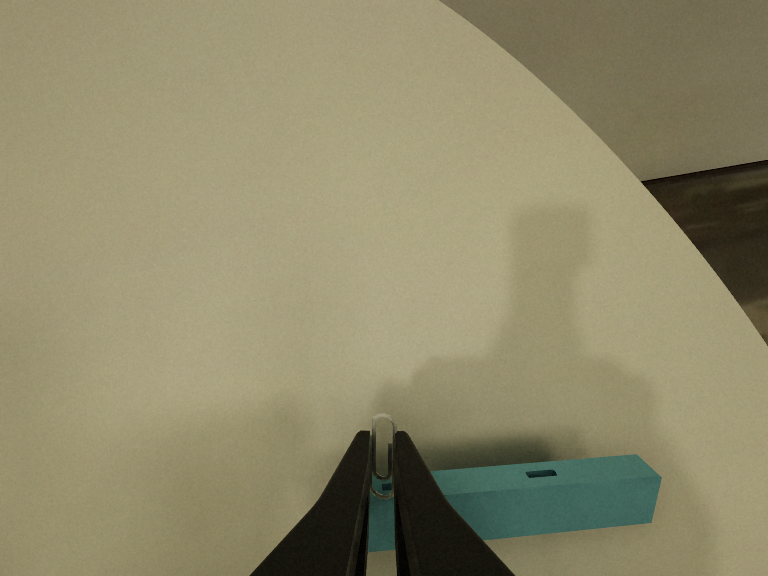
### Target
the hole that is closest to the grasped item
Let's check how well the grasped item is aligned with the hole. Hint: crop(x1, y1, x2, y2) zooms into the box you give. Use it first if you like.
crop(310, 370, 470, 530)
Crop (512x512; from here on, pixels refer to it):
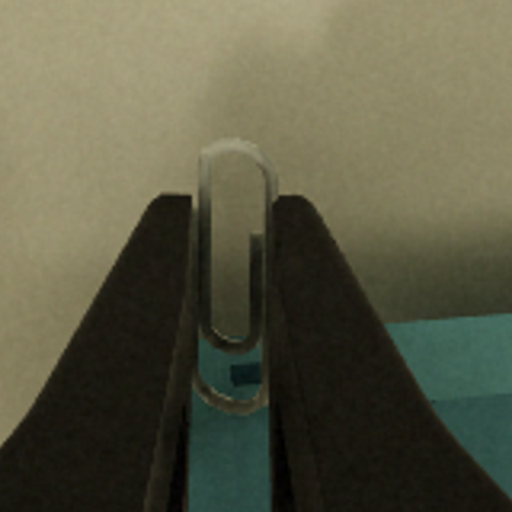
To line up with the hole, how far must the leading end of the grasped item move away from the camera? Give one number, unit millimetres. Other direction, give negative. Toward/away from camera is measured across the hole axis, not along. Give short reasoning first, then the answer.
Leading end at (229, 411), hole at (280, 371)
Gap along the axis ≈ 1.2 mm
Pushed straight in, it lands at (229, 422)
Its miss has a component of 51.7 px nearer to the camera
Scale that way ≈ 8.51 px/mm
Offset = 51.7 / 8.51 = 6.1 mm
=> 6.1
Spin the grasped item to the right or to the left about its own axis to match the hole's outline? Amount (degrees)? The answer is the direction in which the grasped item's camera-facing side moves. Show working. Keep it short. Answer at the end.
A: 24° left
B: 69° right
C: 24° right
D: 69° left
Across its leading end, its midline runs from (198, 402) to (260, 419)
Matched to the hole, that would run from (196, 414) to (262, 408)
So it's rolled about 24° to the left
=> C
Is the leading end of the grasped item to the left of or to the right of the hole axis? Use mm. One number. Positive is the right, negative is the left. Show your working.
Leading end at (229, 411), hole at (280, 371)
Gap along the axis ≈ 1.2 mm
Pushed straight in, it lands at (229, 422)
Its miss has a component of 50.9 px to the left
Scale that way ≈ 11.03 px/mm
Offset = 50.9 / 11.03 = 4.6 mm
=> -4.6
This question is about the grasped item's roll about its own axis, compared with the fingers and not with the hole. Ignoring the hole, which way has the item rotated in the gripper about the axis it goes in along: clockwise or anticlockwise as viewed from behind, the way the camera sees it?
clockwise
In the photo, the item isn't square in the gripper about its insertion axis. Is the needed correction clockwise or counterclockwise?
Counterclockwise
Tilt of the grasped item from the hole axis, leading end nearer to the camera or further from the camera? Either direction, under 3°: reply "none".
further
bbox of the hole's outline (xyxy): [228, 357, 332, 385]
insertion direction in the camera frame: [0.00, 0.96, 0.27]
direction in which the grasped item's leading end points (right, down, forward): [-0.01, 0.93, 0.35]
